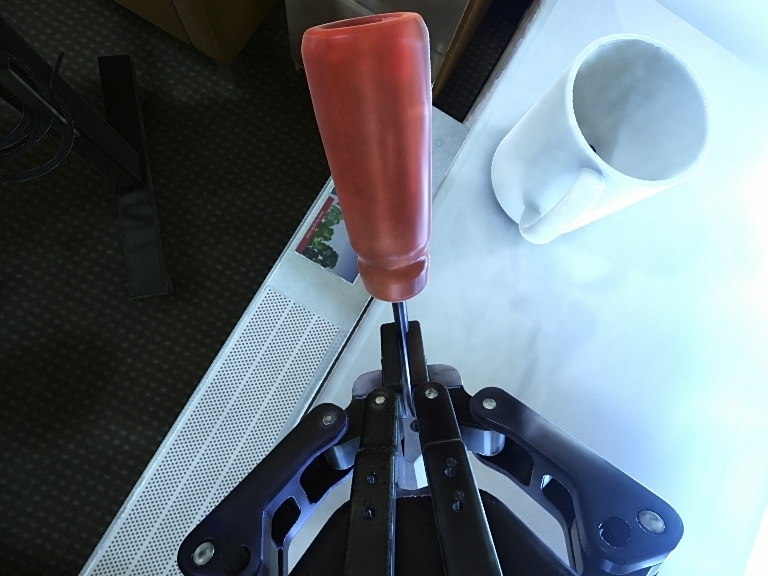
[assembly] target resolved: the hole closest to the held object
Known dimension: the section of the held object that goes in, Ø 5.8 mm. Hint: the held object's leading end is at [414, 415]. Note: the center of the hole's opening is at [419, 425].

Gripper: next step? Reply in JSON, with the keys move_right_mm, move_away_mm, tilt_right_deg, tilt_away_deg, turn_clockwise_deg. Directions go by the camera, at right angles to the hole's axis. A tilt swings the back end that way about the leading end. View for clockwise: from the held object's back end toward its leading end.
{"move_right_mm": 2.0, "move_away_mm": -2.2, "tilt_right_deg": -1, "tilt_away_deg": 15, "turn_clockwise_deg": 0}
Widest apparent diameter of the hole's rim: 15 px
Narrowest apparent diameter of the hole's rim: 11 px
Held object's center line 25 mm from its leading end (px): [410, 386]
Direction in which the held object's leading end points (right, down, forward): [0.13, 0.77, 0.62]
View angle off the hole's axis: 47°
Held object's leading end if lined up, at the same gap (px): [418, 417]
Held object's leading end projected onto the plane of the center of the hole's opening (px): [415, 422]
